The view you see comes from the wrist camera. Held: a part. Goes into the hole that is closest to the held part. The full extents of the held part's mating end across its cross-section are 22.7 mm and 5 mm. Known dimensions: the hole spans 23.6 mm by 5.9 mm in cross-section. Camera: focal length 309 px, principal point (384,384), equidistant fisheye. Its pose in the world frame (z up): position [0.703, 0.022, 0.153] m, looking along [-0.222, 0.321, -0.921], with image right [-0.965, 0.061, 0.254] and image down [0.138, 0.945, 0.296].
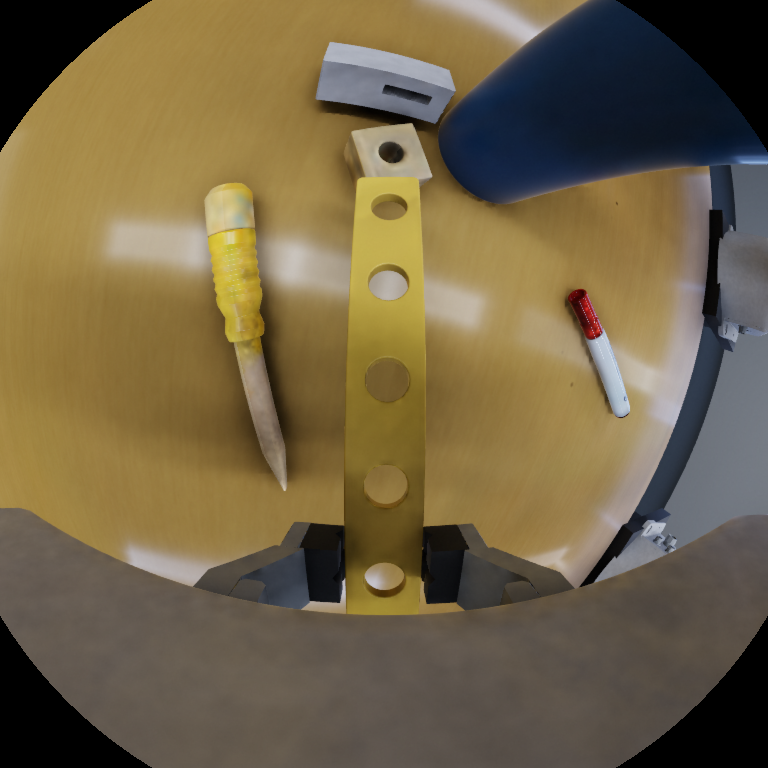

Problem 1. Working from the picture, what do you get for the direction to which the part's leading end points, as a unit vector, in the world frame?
[-0.18, -0.90, -0.40]
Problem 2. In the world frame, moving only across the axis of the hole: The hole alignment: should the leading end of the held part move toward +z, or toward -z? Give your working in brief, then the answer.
Move to the right ≈ 9.3 mm, along [-0.95, 0.04, 0.32]
Move further from the camera ≈ -3.0 mm, along [-0.27, 0.42, -0.87]
z: 9.3 × 0.32 + -3.0 × -0.87 = 5.6 mm
Final answer: +z
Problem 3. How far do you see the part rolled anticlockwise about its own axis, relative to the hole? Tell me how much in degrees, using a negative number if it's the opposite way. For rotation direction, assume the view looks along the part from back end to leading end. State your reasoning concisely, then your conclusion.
Across its leading end, its midline runs from (359,179) to (417,181)
Matched to the hole, that would run from (359,174) to (416,186)
So it's rolled about 16° anticlockwise
Final answer: 16
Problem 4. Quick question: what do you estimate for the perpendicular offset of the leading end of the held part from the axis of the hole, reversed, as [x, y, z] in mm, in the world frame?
[-8.0, -0.9, 5.5]
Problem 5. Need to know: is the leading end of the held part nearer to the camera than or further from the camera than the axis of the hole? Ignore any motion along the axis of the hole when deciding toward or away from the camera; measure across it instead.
further
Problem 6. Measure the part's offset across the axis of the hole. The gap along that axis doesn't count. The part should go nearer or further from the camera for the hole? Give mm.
Nearer, 3.0 mm.
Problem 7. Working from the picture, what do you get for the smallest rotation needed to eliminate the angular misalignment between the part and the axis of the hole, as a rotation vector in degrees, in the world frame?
[-1, 0, 1]
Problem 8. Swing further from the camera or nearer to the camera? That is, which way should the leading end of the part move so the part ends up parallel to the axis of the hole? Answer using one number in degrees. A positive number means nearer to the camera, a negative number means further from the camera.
1
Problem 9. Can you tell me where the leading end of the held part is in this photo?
(388,180)
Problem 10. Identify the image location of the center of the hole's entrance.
(407,94)
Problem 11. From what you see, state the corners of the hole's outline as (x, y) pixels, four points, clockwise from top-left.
(385,84), (432,97), (427,105), (381,93)
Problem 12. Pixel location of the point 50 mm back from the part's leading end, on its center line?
(386,297)
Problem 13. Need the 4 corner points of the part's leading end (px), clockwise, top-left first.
(358,175), (418,176), (417,185), (359,184)
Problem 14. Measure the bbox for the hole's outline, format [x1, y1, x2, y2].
[381, 84, 432, 105]
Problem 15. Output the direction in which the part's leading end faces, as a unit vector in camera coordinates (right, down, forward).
[0.02, -0.99, 0.12]
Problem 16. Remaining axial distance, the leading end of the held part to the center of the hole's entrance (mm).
61.1 mm
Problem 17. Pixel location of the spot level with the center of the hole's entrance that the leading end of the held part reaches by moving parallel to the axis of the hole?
(387,99)
